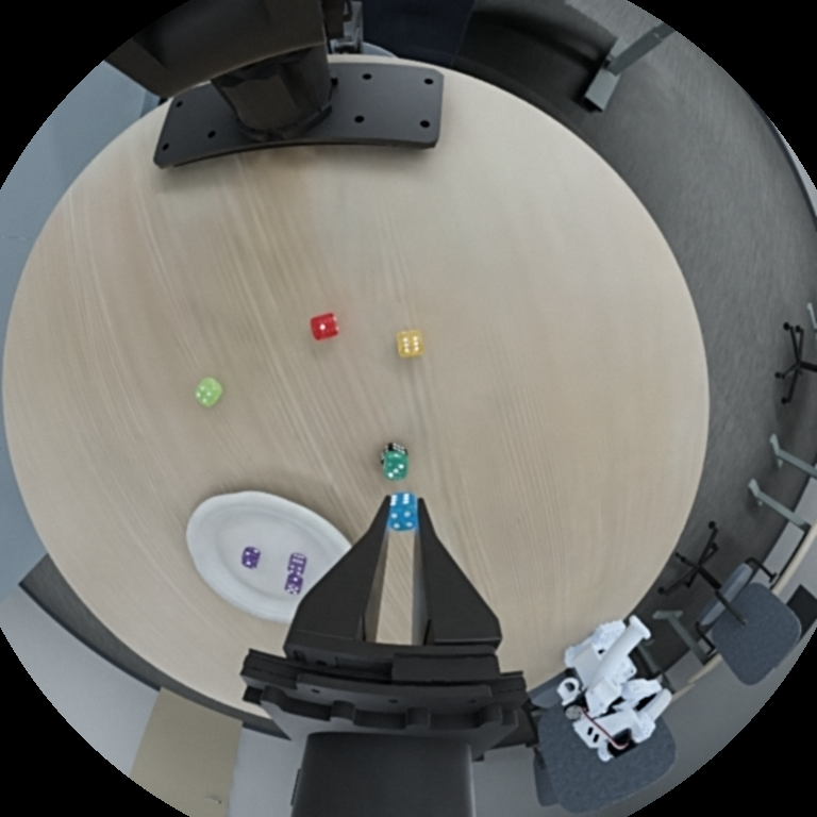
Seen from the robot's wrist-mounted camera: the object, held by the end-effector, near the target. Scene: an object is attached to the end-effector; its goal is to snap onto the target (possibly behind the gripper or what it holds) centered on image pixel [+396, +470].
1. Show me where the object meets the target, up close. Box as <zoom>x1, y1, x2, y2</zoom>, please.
<zoom>340, 420, 460, 540</zoom>
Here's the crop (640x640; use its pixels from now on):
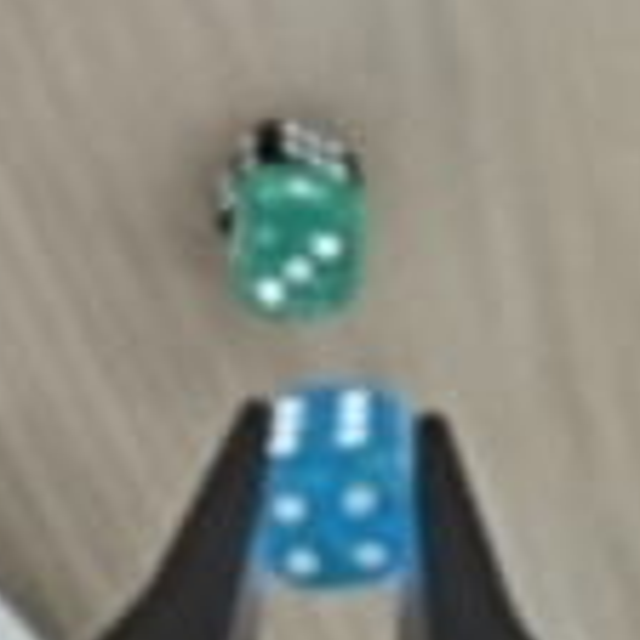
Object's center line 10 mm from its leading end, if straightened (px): (345,505)
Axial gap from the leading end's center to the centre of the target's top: 3.88 cm
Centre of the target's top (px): (298,269)
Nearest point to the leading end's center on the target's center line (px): (321,463)
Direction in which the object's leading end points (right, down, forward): [0.03, -0.29, 0.96]
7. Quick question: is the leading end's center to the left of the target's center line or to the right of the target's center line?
Right
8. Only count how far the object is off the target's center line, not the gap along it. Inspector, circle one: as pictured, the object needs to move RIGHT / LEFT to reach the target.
Left
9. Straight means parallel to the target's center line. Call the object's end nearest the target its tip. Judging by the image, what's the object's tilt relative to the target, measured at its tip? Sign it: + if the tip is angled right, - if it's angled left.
6°
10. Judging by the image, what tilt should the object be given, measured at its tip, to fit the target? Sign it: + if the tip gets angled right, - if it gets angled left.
-6°
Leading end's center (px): (336,442)
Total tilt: 7°
